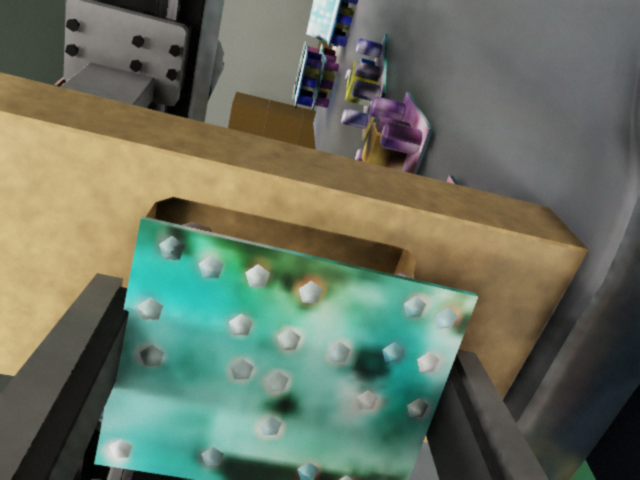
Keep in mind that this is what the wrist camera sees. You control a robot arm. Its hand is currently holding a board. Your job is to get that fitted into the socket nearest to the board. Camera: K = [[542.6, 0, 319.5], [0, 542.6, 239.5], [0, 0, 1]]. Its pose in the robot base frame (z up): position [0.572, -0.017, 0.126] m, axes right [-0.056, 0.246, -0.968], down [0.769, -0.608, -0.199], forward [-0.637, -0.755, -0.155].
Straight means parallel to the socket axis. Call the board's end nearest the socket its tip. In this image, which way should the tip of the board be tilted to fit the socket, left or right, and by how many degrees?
Right, 2 degrees

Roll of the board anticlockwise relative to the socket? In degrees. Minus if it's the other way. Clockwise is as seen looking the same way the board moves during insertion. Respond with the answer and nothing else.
-2

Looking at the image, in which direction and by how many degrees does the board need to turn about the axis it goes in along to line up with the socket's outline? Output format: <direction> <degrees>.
counterclockwise 2

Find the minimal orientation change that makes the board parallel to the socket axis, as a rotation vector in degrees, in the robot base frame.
[0, 0, -12]

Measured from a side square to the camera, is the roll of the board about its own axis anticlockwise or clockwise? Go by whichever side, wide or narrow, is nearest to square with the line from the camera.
clockwise

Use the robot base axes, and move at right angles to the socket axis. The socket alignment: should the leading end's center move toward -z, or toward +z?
+z

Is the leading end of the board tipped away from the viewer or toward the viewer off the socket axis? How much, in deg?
away, 12°

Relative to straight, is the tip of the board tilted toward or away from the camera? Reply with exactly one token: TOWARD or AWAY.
AWAY

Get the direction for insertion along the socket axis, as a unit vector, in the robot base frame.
[-0.93, -0.38, 0.00]
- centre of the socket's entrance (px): (268, 306)
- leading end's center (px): (279, 332)
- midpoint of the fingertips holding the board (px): (287, 350)
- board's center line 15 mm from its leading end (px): (281, 374)
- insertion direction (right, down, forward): [-0.04, -0.48, 0.88]
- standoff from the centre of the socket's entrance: 7.4 mm
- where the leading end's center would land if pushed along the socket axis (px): (280, 308)
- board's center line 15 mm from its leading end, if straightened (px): (276, 390)
